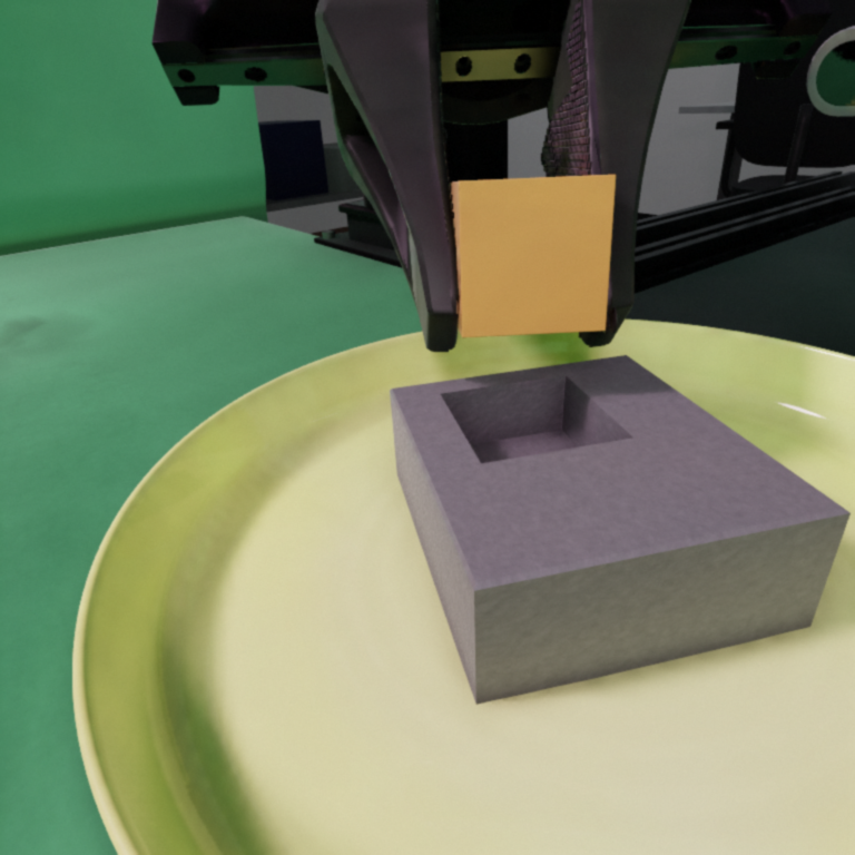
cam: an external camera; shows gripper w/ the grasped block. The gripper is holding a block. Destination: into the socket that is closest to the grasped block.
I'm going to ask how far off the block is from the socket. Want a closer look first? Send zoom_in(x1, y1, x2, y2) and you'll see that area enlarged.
zoom_in(320, 130, 720, 530)
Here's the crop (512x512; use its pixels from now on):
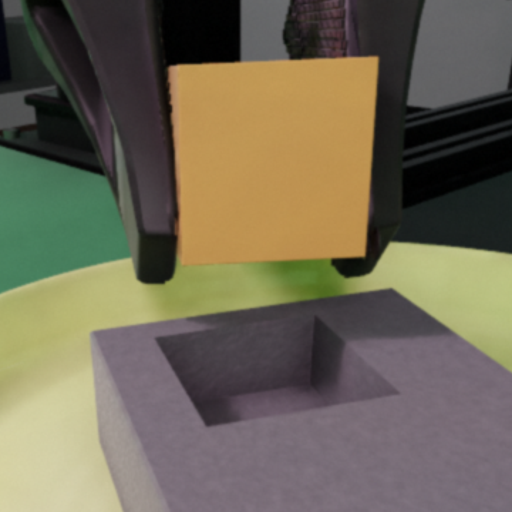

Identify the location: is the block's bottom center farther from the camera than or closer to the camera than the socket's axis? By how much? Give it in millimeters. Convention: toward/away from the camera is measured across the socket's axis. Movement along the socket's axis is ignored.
Farther, 18.5 mm

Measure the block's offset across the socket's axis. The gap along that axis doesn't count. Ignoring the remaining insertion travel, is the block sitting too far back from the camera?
Yes.

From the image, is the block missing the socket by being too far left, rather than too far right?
Yes

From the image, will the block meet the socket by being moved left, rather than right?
No

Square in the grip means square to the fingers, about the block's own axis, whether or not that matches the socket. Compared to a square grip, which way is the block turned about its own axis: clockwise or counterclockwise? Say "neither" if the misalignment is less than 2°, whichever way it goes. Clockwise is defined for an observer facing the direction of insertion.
neither

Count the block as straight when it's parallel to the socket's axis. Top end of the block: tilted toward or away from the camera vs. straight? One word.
away

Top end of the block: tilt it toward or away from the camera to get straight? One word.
toward

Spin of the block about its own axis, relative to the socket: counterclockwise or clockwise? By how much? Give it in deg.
Clockwise, 10°
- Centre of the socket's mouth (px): (267, 363)
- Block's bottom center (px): (256, 243)
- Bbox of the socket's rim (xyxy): [153, 314, 401, 426]
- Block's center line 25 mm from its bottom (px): (258, 92)
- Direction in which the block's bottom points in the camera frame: [0.04, 0.93, 0.36]

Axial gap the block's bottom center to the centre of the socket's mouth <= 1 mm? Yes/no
No
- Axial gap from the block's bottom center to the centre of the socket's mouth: 14.3 mm
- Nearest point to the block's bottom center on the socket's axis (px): (269, 282)
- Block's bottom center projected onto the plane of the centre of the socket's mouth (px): (254, 316)
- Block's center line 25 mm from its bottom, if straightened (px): (260, 94)
